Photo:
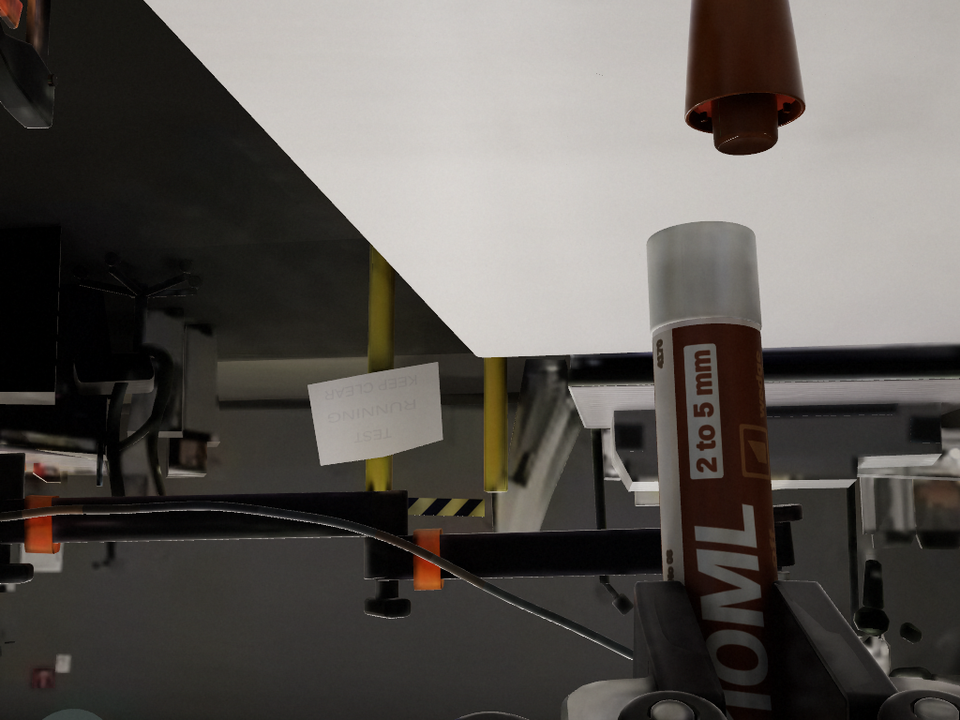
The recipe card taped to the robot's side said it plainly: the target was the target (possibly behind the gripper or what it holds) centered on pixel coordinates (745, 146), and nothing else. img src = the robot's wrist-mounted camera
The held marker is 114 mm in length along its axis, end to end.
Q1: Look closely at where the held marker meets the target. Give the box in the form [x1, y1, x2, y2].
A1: [470, 50, 950, 530]
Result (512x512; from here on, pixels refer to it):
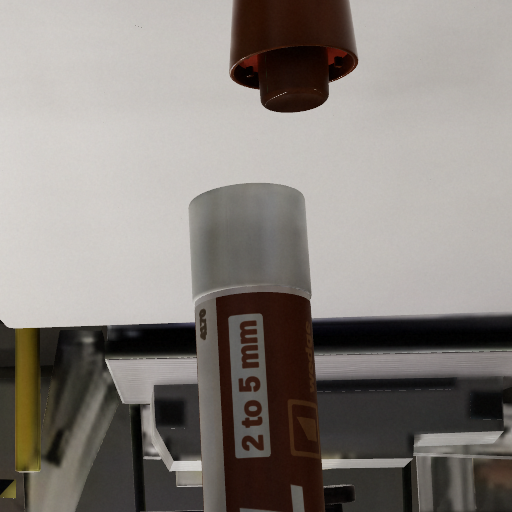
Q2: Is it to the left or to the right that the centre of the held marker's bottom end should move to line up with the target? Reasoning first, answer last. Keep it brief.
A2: Leading end at (246, 202), target at (294, 103)
Gap along the axis ≈ 13.1 mm
Pushed straight on, it lands at (242, 121)
Its miss has a component of 53.0 px to the left
Scale that way ≈ 6.68 px/mm
Offset = 53.0 / 6.68 = 7.9 mm
Answer: right
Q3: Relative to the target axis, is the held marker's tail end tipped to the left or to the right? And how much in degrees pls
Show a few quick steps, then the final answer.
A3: Leading end at (246, 202)
30 mm back along its center line: (256, 392)
If it were straight, that would be at (254, 394)
The difference has a component of 3.1 px to the right
At about 6.79 px/mm, that's 3.1 / 6.79 = 0.5 mm
Its tail end leans asin(0.5 / 30) = 1° that way, so its leading end points to the left
Answer: 1° right
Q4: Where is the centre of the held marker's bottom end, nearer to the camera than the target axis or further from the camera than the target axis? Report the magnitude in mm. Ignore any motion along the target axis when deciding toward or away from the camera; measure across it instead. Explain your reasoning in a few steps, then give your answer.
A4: Leading end at (246, 202), target at (294, 103)
Gap along the axis ≈ 13.1 mm
Pushed straight on, it lands at (242, 121)
Its miss has a component of 13.9 px further from the camera
Scale that way ≈ 2.12 px/mm
Offset = 13.9 / 2.12 = 6.6 mm
Answer: 6.6 mm further
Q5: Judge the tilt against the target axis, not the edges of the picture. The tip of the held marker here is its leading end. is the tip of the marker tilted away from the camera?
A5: yes
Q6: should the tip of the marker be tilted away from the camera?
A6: no
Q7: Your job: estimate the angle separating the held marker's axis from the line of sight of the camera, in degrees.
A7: 70
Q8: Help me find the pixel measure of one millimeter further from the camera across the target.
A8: 2.2
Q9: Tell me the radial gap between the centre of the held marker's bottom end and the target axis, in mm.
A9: 10.3
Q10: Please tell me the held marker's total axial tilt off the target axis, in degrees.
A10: 5
